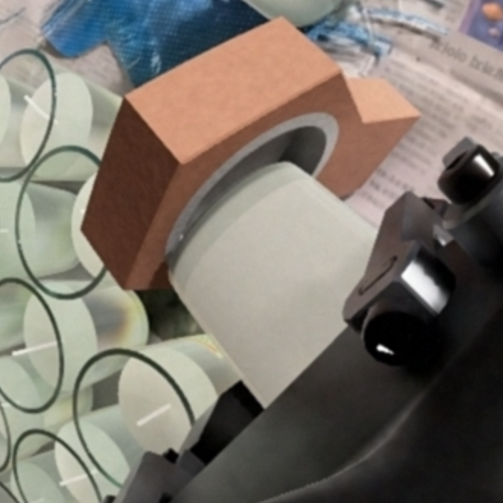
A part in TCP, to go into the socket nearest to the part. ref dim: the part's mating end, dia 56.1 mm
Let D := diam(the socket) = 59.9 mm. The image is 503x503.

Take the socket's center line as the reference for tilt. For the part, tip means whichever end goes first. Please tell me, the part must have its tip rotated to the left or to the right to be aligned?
To the right.

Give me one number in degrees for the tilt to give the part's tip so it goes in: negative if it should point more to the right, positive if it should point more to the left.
-2°

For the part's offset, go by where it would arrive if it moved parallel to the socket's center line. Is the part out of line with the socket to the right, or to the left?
left

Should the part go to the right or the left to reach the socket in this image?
The right

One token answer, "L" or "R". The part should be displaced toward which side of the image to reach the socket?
R

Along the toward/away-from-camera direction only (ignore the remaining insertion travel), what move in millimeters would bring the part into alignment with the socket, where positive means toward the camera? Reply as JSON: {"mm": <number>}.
{"mm": -3}

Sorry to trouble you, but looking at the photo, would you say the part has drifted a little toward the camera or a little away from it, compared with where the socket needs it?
toward

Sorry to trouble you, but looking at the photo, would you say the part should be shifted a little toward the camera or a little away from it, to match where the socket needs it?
away
